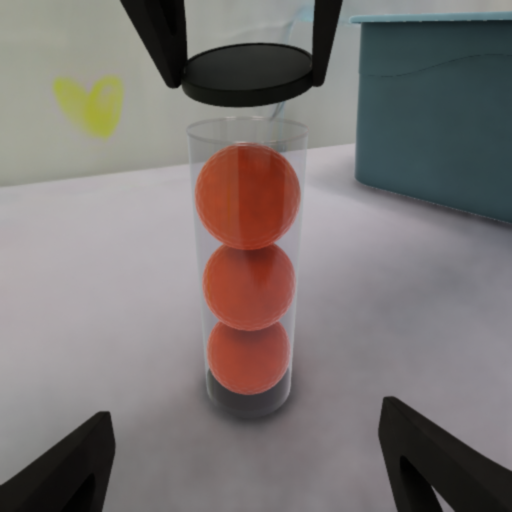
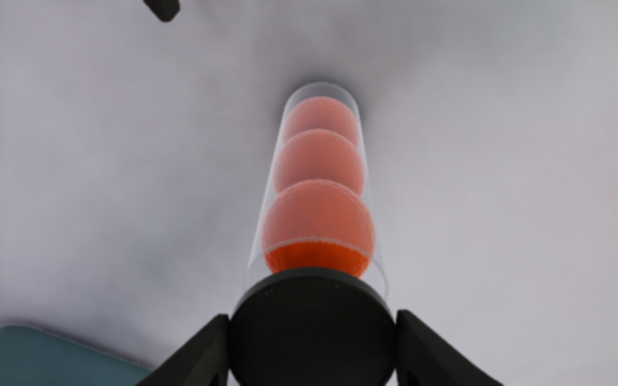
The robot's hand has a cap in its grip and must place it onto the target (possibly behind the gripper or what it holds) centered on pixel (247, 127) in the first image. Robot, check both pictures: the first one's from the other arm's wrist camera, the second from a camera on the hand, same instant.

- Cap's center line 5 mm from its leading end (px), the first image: (247, 63)
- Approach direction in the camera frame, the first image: [-0.01, 0.87, 0.49]

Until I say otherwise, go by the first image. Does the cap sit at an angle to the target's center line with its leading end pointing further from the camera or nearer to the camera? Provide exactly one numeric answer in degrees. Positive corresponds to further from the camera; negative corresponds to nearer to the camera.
15

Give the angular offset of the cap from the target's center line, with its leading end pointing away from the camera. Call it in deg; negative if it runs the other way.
15
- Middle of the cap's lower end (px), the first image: (248, 78)
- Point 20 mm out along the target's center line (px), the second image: (313, 351)
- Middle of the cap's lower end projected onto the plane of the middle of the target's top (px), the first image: (248, 127)
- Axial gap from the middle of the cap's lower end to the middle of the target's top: 16.7 mm
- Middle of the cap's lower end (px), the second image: (311, 339)
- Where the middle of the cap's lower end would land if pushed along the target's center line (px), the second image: (313, 293)

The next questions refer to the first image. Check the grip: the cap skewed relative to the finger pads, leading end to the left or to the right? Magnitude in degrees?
Left, 1 degree
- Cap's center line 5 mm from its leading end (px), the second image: (311, 352)
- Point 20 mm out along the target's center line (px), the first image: (247, 68)
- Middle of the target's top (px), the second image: (315, 294)

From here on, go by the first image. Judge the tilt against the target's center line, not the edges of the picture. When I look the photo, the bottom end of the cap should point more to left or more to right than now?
left

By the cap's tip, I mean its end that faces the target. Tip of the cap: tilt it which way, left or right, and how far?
4° to the left

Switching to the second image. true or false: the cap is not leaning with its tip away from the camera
false

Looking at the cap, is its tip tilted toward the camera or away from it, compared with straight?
away
